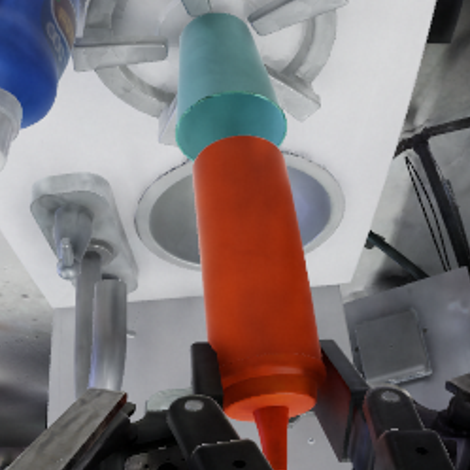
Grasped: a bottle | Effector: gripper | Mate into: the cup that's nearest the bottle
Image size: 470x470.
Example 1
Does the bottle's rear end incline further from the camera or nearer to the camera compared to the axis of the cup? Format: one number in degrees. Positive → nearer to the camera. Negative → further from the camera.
2
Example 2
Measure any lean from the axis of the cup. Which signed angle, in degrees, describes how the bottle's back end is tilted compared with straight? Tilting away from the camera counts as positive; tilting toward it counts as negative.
-2°
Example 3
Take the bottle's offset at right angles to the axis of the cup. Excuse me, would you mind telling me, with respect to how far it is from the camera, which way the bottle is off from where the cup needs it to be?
Too near the camera
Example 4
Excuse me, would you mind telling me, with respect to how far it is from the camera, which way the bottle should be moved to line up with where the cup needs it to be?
Farther from the camera
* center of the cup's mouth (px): (231, 133)
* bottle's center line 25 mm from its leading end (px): (246, 220)
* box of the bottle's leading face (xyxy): [192, 133, 284, 196]
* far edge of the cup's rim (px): (236, 167)
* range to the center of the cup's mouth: 24.1 cm
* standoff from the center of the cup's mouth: 32 mm
